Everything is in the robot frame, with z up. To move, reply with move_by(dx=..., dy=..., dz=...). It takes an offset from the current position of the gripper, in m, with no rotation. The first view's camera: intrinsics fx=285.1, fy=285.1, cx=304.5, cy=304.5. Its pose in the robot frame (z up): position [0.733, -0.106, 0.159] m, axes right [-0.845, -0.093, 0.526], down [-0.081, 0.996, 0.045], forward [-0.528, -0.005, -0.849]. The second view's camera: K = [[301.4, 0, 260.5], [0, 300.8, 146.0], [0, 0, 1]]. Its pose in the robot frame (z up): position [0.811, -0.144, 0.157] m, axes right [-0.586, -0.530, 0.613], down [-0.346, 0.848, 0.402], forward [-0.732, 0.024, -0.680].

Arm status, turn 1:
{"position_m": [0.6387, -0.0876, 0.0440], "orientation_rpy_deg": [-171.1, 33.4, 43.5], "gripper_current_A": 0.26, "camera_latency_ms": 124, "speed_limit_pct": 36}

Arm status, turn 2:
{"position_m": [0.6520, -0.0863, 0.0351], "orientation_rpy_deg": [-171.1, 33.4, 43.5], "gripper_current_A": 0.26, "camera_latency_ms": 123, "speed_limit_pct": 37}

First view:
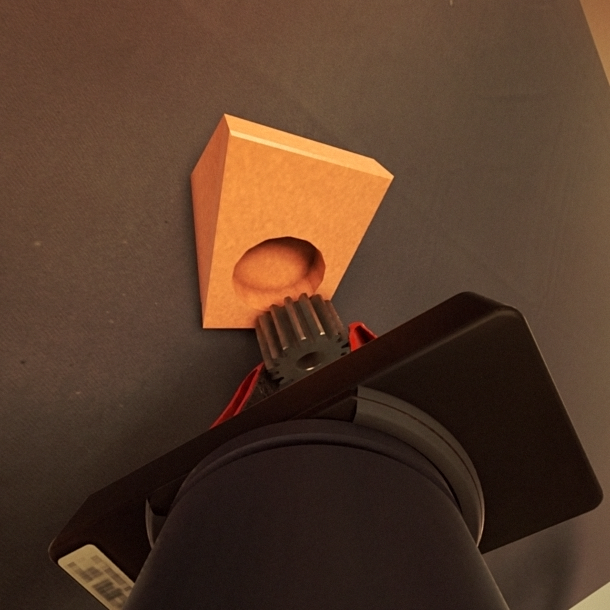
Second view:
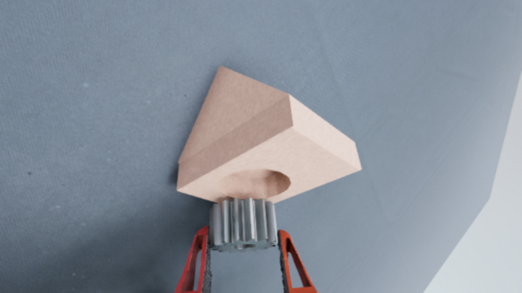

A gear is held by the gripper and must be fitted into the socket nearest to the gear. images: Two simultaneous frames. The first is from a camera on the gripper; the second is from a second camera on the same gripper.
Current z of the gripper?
0.0351 m

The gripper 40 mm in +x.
move_by(dx=0.0400, dy=0.0000, dz=0.0000)

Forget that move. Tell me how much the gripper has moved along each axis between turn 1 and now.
[0.0133, 0.0013, -0.0089]
